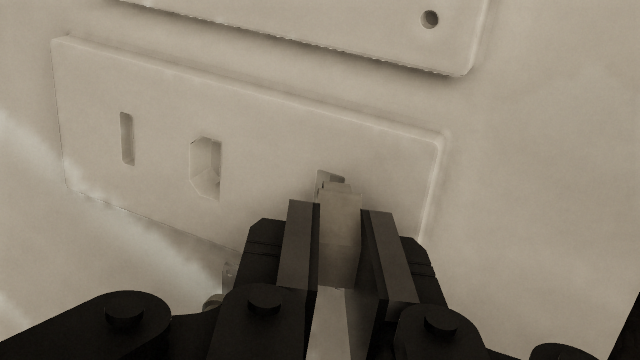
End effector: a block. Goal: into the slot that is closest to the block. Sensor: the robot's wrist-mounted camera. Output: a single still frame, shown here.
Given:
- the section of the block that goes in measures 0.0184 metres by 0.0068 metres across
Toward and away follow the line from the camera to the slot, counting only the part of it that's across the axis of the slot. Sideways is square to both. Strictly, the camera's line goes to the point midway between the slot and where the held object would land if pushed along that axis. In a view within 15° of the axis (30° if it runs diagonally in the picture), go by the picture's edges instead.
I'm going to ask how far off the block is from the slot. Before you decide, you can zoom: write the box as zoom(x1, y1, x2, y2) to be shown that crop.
zoom(210, 100, 420, 310)
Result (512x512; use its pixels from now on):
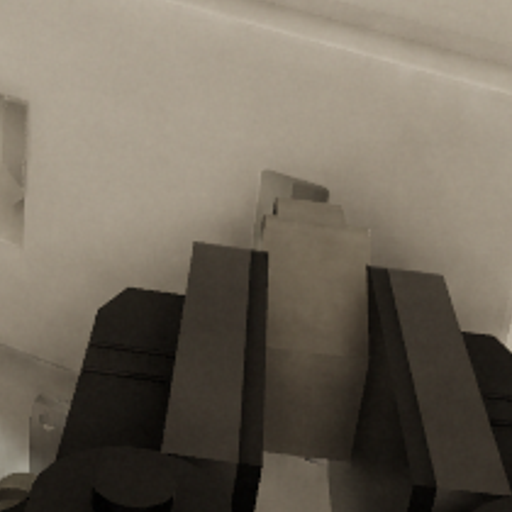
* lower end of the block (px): x=295, y=286
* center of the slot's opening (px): x=283, y=260
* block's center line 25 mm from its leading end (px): x=305, y=401
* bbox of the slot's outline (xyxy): [241, 168, 328, 347]
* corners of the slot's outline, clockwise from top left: x=261, y=168, x=328, y=189, x=304, y=347, x=241, y=325
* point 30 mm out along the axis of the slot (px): x=147, y=405
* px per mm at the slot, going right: 9.5
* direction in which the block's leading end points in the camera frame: [-0.02, -0.33, 0.94]
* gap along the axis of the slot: 5.9 mm
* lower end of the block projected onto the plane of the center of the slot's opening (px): x=317, y=260
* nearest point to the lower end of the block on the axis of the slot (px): x=260, y=285
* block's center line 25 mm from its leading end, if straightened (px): x=181, y=414
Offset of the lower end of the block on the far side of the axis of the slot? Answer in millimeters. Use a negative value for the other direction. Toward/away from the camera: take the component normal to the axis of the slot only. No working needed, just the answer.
-2.9
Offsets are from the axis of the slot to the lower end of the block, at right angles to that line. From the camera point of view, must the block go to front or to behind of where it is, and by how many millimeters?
To behind, 2.9 mm
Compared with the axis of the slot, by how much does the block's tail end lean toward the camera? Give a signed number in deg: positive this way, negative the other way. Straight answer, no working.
20
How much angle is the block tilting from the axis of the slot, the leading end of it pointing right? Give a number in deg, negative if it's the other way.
-16
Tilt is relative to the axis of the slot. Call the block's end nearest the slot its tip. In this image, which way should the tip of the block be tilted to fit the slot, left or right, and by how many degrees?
Right, 16 degrees
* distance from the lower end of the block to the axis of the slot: 4.0 mm
